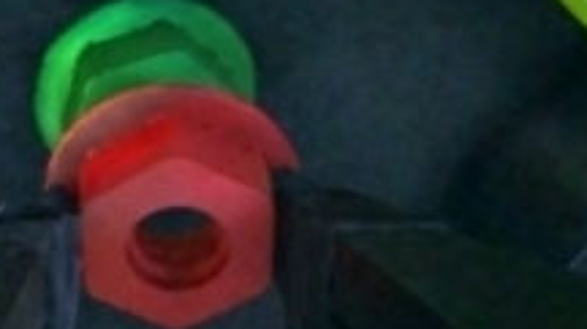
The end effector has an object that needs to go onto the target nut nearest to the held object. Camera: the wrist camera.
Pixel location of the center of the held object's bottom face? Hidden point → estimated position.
(171, 191)
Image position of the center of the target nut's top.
(157, 136)
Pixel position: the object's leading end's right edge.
(297, 160)
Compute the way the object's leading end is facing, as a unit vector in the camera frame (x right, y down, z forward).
[0.02, -0.50, 0.87]
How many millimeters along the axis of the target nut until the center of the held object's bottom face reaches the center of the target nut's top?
12.0 mm
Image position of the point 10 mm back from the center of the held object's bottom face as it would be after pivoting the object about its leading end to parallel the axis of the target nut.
(185, 232)
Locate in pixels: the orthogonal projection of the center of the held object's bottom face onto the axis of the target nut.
(171, 179)
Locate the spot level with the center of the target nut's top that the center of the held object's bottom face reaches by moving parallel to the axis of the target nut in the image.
(157, 147)
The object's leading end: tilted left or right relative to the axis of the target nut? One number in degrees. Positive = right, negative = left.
7
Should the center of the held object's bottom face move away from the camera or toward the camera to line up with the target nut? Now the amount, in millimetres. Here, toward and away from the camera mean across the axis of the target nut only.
1.8 mm toward
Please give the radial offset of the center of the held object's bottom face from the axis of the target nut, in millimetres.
1.8
